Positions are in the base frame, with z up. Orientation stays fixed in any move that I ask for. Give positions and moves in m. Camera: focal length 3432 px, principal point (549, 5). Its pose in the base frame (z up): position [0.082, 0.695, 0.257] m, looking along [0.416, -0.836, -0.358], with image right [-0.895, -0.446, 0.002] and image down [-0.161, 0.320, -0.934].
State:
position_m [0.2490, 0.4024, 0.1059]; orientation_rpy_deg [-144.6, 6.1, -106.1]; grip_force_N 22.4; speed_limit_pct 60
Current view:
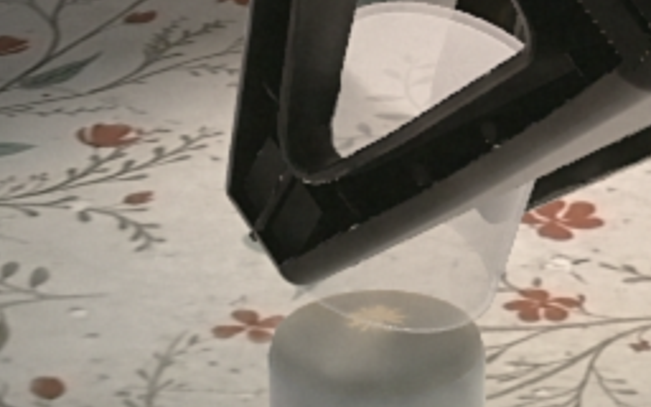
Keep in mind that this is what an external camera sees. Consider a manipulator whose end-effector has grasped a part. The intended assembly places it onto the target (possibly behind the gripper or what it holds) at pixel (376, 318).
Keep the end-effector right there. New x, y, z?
[0.2490, 0.4024, 0.1059]
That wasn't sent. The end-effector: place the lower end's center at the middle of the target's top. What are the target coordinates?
[0.2481, 0.4050, 0.1000]
